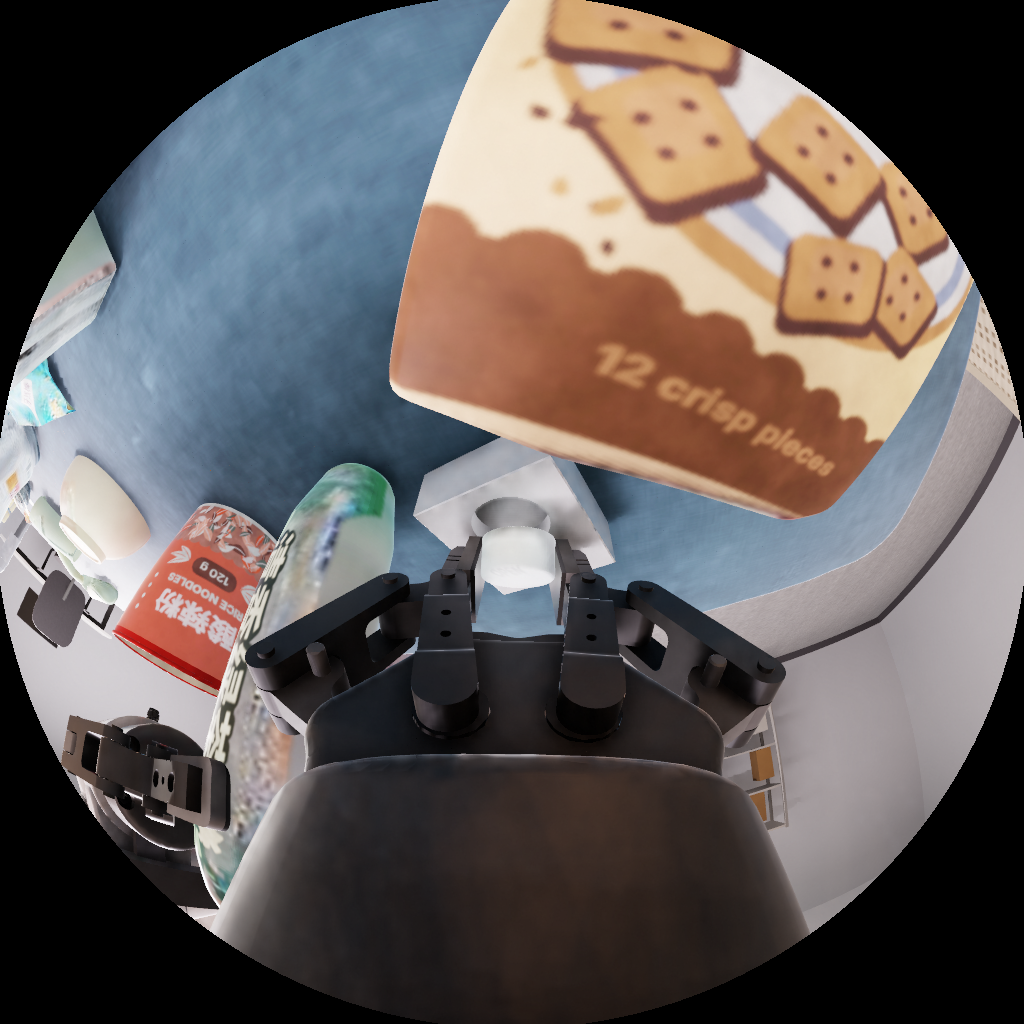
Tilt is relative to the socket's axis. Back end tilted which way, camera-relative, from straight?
Away from the camera.
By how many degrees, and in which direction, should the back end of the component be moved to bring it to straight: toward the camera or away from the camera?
16°, toward the camera
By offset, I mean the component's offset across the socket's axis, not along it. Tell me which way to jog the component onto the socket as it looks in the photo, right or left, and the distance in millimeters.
Left, 3.5 millimeters
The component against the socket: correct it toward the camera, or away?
toward the camera
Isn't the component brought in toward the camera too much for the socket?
No
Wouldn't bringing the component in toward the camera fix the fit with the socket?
Yes
